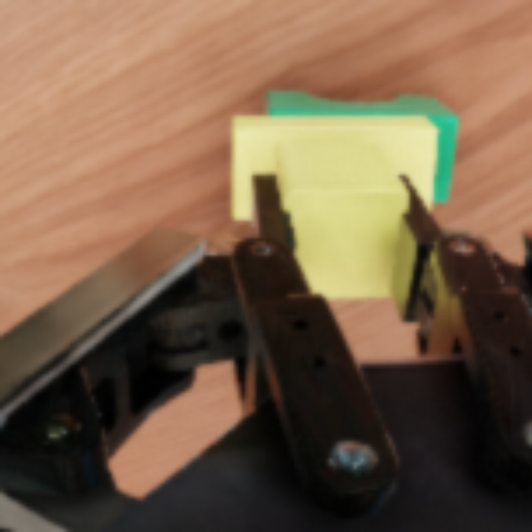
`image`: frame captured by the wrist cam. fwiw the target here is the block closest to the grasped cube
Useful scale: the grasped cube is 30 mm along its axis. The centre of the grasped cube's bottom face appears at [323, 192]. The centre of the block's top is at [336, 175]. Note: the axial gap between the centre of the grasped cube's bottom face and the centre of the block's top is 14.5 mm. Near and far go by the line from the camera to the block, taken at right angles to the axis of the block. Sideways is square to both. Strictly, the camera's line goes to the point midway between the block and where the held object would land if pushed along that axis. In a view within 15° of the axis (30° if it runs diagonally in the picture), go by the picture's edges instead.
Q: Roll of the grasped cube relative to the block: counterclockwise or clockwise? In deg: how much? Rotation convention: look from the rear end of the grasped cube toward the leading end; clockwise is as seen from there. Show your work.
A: Across its leading end, its midline runs from [270, 192] to [376, 192]
Matched to the block, that would run from [270, 192] to [376, 191]
So it's rolled about 1° clockwise
So: 1° clockwise
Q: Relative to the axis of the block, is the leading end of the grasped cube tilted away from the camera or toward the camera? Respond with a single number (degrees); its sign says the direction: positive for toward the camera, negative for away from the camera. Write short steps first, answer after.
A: Leading end at [323, 192]
30 mm back along its center line: [341, 247]
If it were straight, that would be at [339, 238]
The difference has a component of 10.0 px away from the camera
At about 3.91 px/mm, that's 10.0 / 3.91 = 2.6 mm
Its rear end leans asin(2.6 / 30) = 5° that way, so its leading end points toward the camera
So: 5
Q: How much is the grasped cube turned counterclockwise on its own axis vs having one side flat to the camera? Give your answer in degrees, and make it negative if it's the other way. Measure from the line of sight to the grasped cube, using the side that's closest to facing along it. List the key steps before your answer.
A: Across its leading end, its midline runs from [270, 192] to [376, 192]
Square to the camera, that would run from [272, 208] to [374, 175]
So it's rolled about 20° clockwise
So: -20
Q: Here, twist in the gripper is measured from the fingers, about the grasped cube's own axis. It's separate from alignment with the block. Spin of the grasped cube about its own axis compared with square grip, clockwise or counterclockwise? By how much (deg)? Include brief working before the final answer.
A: Across its leading end, its midline runs from [270, 192] to [376, 192]
Square in the fingers, that would run from [270, 192] to [376, 192]
So it's rolled about 0°
So: 0°
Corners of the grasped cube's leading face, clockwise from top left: [272, 142], [381, 143], [370, 238], [267, 238]
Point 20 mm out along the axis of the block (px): [346, 199]
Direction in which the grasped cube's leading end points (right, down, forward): [0.05, -0.33, 0.94]
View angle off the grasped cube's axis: 27°
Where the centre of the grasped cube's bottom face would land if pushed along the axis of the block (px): [317, 175]
